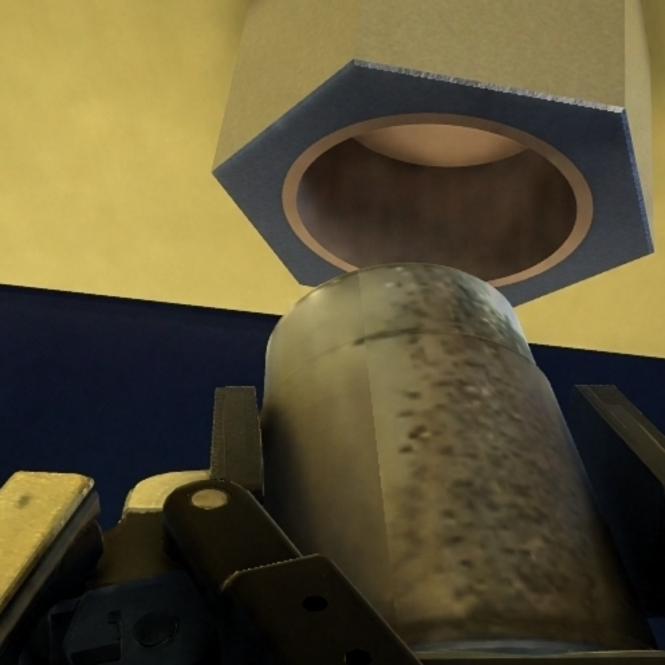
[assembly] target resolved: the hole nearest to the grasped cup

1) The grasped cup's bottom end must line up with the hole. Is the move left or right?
Right

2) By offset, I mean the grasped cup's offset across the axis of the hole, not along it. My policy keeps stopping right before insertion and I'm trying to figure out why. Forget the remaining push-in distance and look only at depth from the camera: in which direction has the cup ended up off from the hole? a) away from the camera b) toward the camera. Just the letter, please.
b

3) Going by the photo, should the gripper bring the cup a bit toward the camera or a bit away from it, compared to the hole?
A bit away from the camera, 10.2 mm.

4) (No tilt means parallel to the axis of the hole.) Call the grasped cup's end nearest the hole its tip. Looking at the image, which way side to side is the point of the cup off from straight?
Left

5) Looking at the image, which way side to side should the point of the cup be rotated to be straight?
Right

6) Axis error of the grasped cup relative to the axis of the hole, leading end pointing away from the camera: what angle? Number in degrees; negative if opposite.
12

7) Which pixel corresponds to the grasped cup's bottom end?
(390, 344)

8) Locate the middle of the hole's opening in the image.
(431, 214)

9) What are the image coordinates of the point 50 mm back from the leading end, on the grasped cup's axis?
(426, 589)

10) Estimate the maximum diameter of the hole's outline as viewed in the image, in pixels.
280 px

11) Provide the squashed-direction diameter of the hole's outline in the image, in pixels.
160 px

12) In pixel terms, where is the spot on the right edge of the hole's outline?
(576, 227)

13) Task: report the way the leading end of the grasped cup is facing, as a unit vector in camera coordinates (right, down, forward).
[-0.02, -0.77, 0.64]

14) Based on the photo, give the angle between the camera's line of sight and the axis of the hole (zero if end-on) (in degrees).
56°

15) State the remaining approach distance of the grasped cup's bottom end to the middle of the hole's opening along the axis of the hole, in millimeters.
37.7 mm

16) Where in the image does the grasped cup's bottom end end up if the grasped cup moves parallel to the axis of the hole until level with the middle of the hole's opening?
(408, 185)
